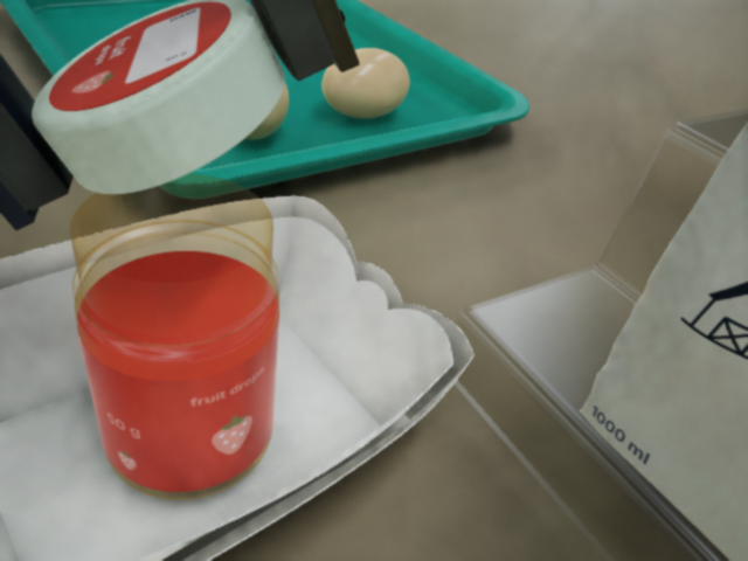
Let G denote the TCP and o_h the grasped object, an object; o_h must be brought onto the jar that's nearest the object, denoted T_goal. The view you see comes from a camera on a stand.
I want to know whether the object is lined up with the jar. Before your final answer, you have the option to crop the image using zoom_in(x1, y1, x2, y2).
zoom_in(0, 0, 430, 430)
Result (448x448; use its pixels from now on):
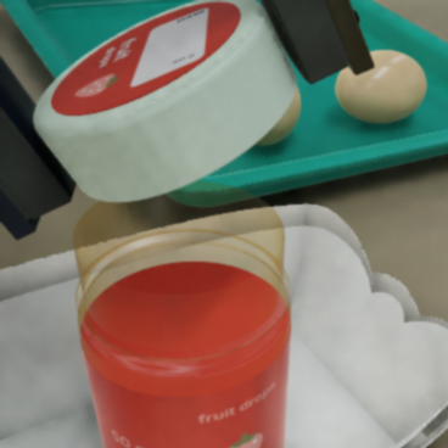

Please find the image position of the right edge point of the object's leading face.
[296, 75]

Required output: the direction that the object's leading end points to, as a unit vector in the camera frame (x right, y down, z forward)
[0.32, 0.68, 0.67]

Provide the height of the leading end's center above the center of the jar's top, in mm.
20.0

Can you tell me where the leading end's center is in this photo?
[188, 125]

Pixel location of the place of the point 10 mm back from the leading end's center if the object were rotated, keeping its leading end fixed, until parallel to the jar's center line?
[185, 83]

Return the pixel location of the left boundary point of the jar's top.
[71, 235]

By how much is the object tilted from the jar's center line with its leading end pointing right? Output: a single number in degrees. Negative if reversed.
26.1

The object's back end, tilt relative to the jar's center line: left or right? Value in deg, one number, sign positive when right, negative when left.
-26.1

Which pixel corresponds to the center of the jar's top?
[182, 230]

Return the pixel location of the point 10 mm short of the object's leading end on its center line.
[164, 87]

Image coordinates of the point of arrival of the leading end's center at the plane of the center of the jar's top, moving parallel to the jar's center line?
[193, 199]

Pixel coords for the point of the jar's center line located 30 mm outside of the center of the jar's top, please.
[172, 109]

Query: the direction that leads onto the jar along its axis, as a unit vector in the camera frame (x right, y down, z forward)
[-0.12, 0.77, 0.62]

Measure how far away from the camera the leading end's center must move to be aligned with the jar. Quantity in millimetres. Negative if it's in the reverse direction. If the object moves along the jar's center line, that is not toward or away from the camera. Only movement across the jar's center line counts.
-13.4

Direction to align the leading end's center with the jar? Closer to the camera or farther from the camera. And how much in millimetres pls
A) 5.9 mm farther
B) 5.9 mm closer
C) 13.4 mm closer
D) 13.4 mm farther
C
